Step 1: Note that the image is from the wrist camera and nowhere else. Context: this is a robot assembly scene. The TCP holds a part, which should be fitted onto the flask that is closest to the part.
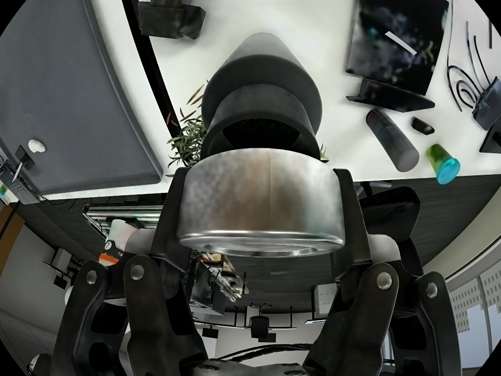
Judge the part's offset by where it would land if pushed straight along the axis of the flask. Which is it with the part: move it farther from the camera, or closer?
Move it closer to the camera, 3.0 mm.
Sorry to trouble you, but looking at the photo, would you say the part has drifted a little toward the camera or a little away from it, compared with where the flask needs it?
away
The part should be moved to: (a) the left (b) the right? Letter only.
a
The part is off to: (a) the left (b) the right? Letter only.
b
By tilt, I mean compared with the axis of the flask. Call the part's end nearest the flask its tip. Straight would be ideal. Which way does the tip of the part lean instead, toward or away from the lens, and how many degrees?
Toward the lens, 18.6°
